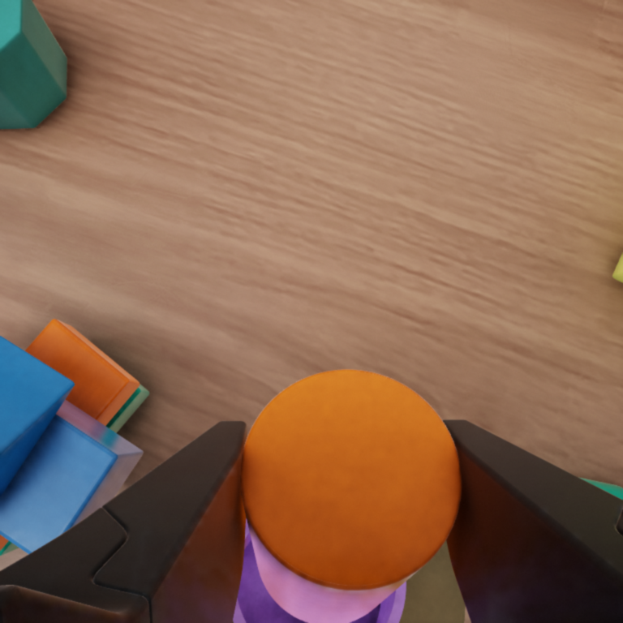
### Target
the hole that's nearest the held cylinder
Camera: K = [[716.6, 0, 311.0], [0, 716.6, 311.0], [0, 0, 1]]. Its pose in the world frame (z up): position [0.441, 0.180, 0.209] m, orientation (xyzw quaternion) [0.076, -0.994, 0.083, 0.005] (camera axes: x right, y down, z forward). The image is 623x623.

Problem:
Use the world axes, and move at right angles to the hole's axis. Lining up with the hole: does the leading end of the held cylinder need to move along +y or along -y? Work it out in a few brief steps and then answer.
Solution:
Move right ≈ -1.5 mm, along [-0.99, -0.10, -0.10]
Move down in the image ≈ 4.5 mm, along [-0.13, 0.92, 0.36]
y: -1.5 × -0.1 + 4.5 × 0.92 = 4.3 mm
Final answer: +y
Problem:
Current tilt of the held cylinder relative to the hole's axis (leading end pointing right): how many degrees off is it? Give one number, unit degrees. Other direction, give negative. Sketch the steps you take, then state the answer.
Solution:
Leading end at (327, 548)
50 mm back along its center line: (345, 489)
If it were straight, that would be at (377, 472)
The difference has a component of 32.1 px left
At about 6.89 px/mm, that's 32.1 / 6.89 = 4.7 mm
Its tail end leans asin(4.7 / 50) = 5° that way, so its leading end points right
Final answer: 5
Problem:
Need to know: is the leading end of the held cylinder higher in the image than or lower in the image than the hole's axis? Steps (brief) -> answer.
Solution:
Leading end at (327, 548), hole at (316, 576)
Gap along the axis ≈ 5.7 mm
Pushed straight in, it lands at (323, 554)
Its miss has a component of 22.3 px up in the image
Scale that way ≈ 4.99 px/mm
Offset = 22.3 / 4.99 = 4.5 mm
Final answer: higher
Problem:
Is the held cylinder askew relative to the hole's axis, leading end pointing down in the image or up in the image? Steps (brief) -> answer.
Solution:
Leading end at (327, 548)
50 mm back along its center line: (345, 489)
If it were straight, that would be at (377, 472)
The difference has a component of 17.2 px down in the image
At about 6.88 px/mm, that's 17.2 / 6.88 = 2.5 mm
Its tail end leans asin(2.5 / 50) = 3° that way, so its leading end points up in the image
Final answer: up
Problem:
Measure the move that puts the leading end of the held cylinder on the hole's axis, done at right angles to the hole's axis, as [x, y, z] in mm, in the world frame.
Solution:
[0.9, 4.3, 1.7]
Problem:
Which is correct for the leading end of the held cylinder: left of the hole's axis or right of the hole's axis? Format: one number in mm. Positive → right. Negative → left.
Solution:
1.5
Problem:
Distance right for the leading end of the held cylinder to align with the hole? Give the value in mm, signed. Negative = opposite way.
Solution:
-1.5
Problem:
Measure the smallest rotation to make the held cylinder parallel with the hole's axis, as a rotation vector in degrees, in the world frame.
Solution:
[4, -5, -2]
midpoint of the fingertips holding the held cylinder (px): (328, 454)
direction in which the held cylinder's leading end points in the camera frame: [-0.03, 0.46, 0.89]
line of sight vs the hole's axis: 13°
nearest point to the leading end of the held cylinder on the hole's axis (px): (320, 571)
